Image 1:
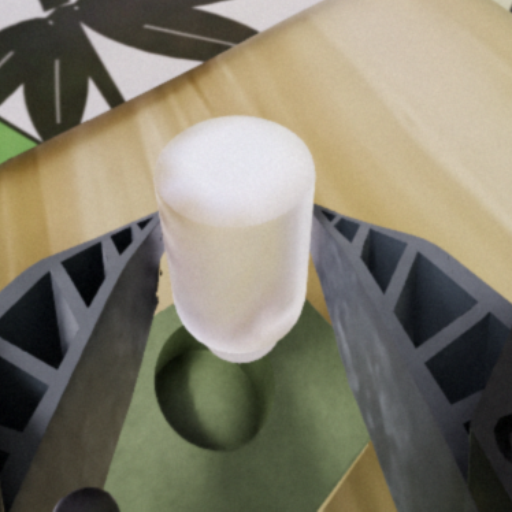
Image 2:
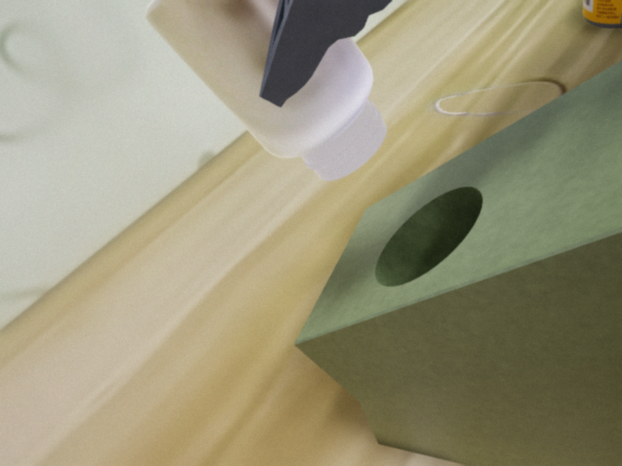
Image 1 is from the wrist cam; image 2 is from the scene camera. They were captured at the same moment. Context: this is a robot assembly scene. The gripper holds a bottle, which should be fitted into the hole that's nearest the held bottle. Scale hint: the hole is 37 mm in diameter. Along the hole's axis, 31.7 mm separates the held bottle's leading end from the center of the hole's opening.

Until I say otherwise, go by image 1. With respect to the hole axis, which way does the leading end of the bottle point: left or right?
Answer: right
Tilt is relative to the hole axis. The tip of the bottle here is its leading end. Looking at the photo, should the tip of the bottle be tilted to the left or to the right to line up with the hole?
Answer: To the left.
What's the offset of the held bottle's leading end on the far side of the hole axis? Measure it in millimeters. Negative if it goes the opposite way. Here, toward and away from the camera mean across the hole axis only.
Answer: -1.4
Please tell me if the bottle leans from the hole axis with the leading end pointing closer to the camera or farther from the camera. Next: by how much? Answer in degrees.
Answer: 7 degrees farther
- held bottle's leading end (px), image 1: (241, 319)
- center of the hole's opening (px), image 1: (216, 376)
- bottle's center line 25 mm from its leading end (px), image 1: (238, 259)
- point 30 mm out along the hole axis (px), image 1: (239, 317)
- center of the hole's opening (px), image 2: (425, 235)
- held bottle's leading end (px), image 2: (351, 149)
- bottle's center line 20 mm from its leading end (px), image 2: (303, 91)
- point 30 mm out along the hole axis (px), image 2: (351, 158)
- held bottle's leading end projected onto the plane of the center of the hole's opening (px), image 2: (429, 231)
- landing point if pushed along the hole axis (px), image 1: (216, 381)
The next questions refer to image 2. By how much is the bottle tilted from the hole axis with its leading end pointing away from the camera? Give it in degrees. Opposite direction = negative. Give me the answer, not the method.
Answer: 15
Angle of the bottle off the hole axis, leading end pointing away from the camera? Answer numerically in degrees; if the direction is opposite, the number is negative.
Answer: 15
